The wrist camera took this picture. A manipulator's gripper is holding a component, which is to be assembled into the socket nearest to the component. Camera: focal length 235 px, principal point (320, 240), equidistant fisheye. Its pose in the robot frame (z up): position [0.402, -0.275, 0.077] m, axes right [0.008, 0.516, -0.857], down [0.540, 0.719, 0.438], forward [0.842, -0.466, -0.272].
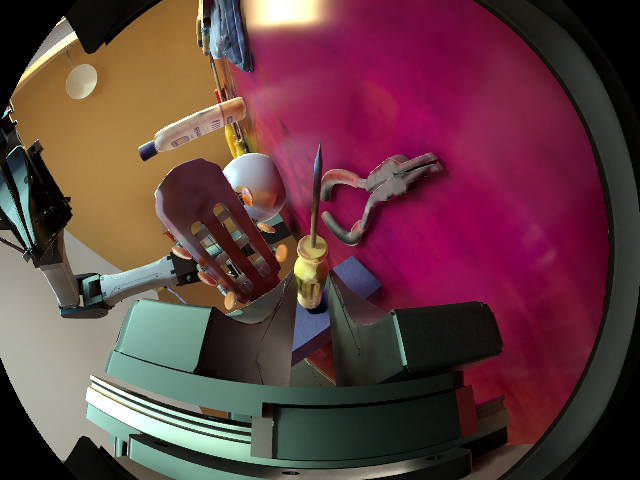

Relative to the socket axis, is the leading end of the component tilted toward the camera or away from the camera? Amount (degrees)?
3 deg away
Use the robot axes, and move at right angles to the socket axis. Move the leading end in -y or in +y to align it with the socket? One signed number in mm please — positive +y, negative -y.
3
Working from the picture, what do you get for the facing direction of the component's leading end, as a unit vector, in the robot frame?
[0.99, 0.04, 0.11]
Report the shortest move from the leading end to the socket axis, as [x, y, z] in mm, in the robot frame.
[-0.3, 2.5, -4.0]
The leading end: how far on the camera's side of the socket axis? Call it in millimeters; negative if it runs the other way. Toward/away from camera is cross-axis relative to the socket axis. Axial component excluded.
-1
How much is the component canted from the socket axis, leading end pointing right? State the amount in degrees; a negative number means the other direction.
-7
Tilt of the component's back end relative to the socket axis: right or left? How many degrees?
7 deg right
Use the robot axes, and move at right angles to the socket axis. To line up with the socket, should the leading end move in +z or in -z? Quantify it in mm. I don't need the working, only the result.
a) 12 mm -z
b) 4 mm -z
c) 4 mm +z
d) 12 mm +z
b
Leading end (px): (309, 298)
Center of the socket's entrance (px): (316, 302)
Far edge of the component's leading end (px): (307, 288)
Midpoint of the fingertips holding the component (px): (311, 267)
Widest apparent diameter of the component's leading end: 23 px
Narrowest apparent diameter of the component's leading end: 21 px
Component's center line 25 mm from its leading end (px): (310, 283)
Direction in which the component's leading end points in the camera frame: [-0.06, 0.61, 0.79]
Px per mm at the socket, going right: 1.3
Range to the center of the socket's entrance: 18.1 cm
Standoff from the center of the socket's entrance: 7 mm
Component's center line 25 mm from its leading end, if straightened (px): (305, 282)
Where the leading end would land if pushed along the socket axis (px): (310, 302)
